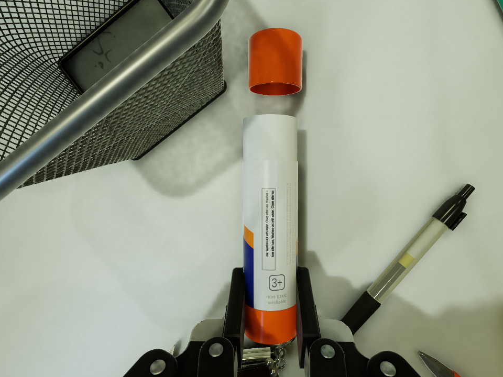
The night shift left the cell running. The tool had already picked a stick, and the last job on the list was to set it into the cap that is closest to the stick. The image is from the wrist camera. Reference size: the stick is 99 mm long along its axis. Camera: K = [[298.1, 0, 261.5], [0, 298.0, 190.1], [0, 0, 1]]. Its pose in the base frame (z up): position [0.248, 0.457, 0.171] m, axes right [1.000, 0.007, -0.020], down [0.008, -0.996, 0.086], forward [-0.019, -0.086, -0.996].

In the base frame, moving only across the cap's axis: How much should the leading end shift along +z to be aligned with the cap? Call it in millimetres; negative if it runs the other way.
-18

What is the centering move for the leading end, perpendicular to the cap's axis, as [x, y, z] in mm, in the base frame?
[2.4, 0.1, -17.7]

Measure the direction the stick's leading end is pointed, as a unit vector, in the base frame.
[-0.01, 1.00, -0.04]

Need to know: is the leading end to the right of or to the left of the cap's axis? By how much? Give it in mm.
2 mm left

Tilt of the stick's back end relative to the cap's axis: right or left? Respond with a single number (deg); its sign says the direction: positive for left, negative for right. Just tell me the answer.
-1

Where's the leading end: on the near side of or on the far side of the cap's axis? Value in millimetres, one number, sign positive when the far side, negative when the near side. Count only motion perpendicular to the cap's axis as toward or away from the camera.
-18

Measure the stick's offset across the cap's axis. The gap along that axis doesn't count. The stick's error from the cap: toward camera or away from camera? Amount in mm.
Toward camera, 18 mm.

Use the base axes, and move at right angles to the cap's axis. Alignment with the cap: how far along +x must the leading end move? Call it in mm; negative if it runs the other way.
2

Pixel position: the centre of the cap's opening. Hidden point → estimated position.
(274, 89)

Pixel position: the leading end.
(270, 119)

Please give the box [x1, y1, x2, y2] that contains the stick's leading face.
[243, 114, 297, 124]

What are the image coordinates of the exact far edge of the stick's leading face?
(270, 124)

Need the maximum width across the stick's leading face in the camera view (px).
54

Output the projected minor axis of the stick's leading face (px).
10

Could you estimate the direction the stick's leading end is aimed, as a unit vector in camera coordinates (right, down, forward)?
[0.00, -1.00, -0.05]

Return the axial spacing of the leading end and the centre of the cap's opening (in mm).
18

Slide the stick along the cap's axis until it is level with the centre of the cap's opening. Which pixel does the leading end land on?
(270, 79)

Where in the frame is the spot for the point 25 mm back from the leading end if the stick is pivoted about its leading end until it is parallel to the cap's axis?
(269, 174)
